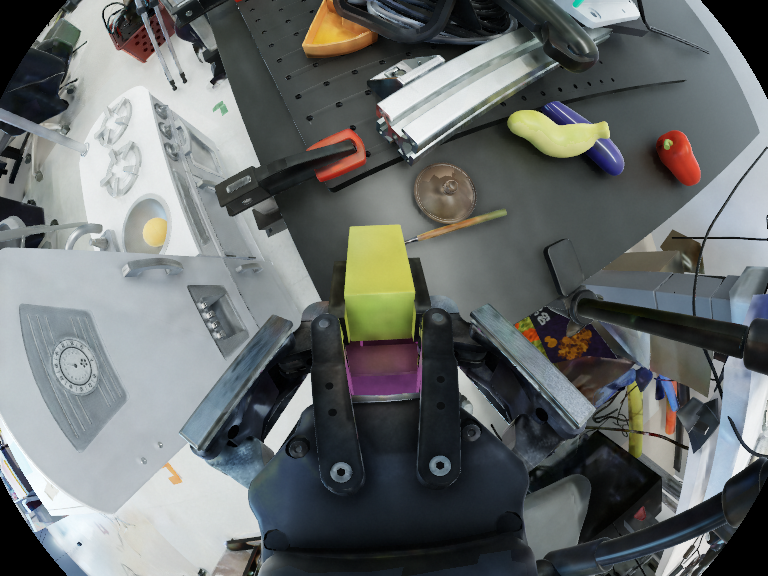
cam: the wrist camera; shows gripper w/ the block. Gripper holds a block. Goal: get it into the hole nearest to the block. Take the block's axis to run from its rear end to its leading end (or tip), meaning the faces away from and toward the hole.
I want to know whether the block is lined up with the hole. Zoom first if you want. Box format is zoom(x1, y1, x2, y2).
zoom(300, 200, 480, 380)
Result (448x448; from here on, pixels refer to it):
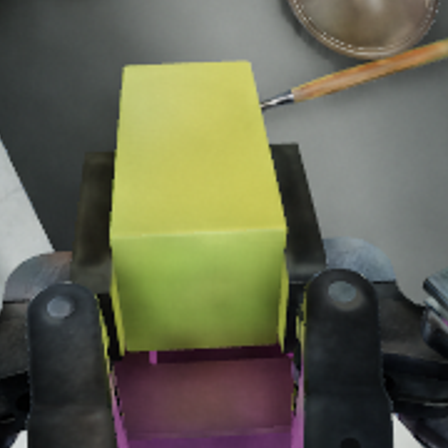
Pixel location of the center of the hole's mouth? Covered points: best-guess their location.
(218, 263)
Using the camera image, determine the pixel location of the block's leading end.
(195, 245)
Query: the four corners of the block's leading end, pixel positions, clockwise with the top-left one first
(132, 169), (248, 163), (278, 346), (125, 354)
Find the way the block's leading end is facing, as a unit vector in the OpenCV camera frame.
[0.01, 0.77, 0.64]
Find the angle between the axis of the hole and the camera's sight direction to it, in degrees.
51.8
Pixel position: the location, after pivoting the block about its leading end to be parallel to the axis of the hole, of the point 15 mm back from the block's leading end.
(193, 188)
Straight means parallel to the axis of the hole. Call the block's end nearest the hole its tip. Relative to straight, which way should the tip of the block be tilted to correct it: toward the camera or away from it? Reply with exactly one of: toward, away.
toward
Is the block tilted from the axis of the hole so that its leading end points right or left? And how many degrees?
0.4° left
